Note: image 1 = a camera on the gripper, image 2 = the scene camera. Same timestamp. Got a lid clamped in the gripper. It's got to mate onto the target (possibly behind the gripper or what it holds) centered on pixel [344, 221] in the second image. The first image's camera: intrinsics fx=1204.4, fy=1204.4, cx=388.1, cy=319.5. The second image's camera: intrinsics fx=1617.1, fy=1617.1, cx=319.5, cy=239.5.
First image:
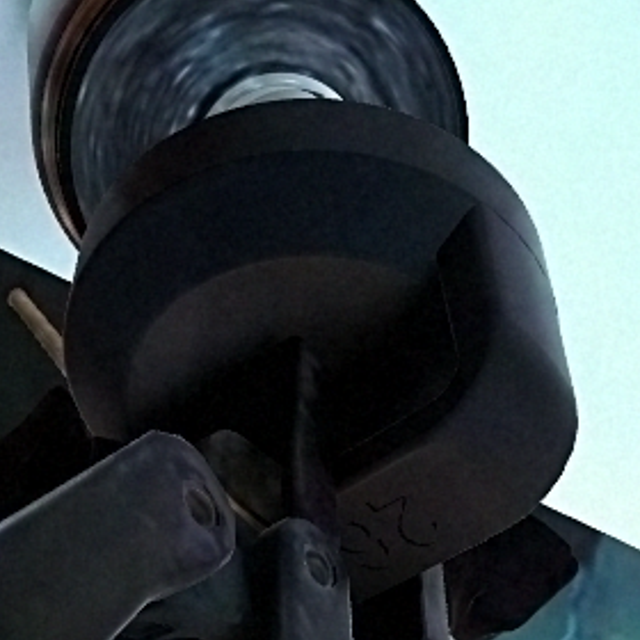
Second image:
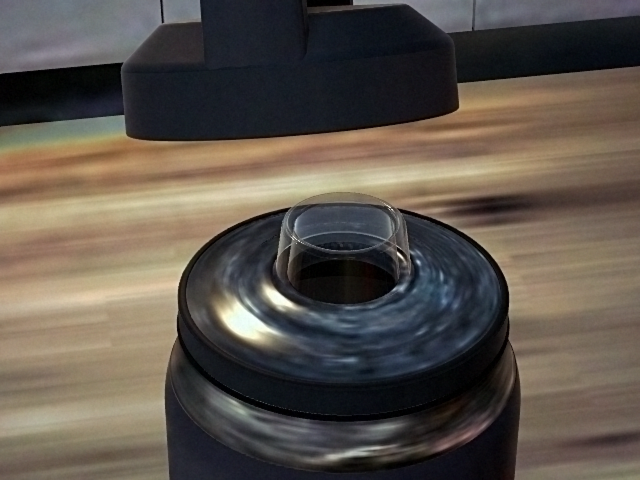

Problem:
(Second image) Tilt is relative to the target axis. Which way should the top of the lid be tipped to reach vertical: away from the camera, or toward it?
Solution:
toward
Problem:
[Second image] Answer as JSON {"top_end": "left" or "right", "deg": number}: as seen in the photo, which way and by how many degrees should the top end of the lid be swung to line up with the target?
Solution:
{"top_end": "right", "deg": 5}
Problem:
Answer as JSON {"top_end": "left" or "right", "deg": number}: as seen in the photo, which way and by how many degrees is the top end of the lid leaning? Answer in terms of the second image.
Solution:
{"top_end": "left", "deg": 5}
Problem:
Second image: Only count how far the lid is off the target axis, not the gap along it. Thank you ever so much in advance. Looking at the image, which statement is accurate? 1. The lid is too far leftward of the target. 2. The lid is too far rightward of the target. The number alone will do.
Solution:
1
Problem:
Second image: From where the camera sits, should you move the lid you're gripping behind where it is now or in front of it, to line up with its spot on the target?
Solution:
In front
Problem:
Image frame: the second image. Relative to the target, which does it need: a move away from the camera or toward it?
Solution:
toward
